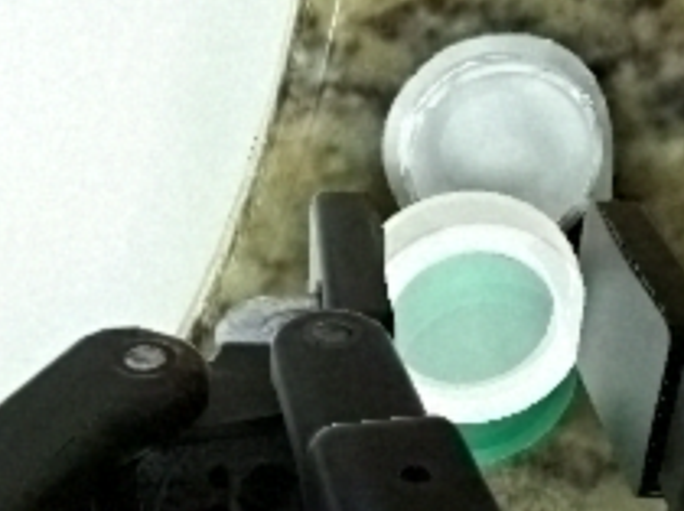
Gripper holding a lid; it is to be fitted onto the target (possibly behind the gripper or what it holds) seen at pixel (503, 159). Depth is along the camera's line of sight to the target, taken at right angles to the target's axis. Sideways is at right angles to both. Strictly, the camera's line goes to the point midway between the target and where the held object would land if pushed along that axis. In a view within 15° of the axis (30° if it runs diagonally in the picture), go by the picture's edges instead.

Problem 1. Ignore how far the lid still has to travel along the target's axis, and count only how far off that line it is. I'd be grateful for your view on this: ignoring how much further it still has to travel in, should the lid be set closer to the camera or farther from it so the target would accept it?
closer
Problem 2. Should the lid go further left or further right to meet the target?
right
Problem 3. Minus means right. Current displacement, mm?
12.1 mm
